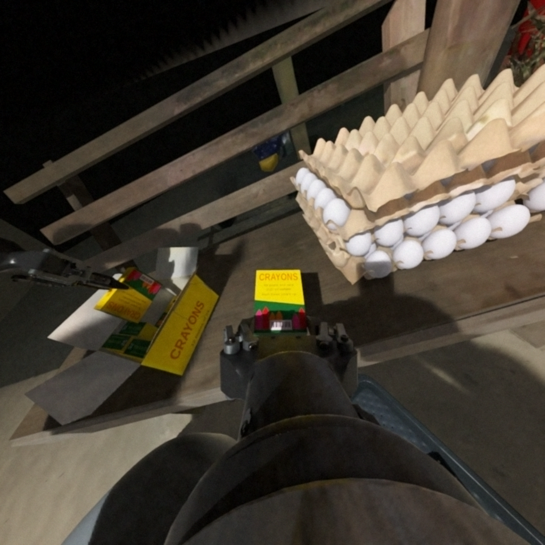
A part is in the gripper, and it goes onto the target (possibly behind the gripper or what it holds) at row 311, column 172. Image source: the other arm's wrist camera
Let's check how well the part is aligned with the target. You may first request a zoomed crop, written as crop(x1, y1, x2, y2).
crop(110, 270, 210, 370)
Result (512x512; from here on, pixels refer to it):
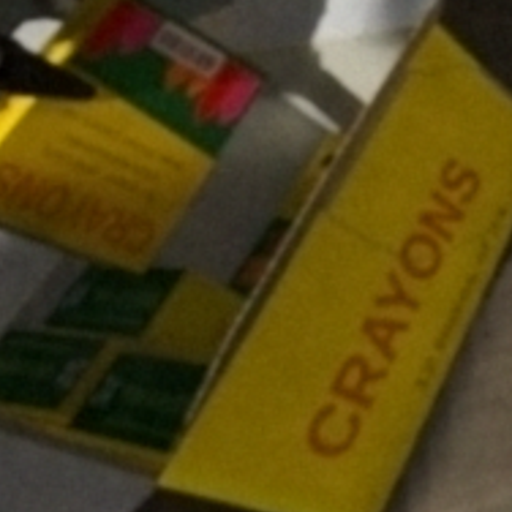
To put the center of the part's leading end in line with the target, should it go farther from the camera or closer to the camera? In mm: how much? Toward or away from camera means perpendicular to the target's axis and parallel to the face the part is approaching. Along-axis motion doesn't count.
Unclear from this view: somewhere between 2.0 mm farther and 13.0 mm farther. A closer look or another angle would help.
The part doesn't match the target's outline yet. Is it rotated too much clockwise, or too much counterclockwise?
It's rotated too much counterclockwise.
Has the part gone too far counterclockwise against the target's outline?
Yes
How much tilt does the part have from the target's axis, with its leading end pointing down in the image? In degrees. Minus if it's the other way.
-3
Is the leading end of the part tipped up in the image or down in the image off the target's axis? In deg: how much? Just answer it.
up, 3 degrees
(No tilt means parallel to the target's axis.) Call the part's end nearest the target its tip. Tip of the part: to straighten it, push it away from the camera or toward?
Toward
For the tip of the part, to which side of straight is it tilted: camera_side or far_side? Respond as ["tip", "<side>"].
["tip", "far_side"]
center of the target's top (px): [321, 212]
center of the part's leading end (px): [193, 165]
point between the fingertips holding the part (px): [77, 97]
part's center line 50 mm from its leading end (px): [79, 107]
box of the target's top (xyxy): [217, 133, 417, 310]
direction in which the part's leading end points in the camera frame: [0.33, 0.59, 0.74]
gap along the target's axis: 68.6 mm
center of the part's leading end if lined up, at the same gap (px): [205, 141]
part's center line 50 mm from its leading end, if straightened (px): [84, 101]
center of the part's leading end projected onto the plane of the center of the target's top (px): [312, 234]
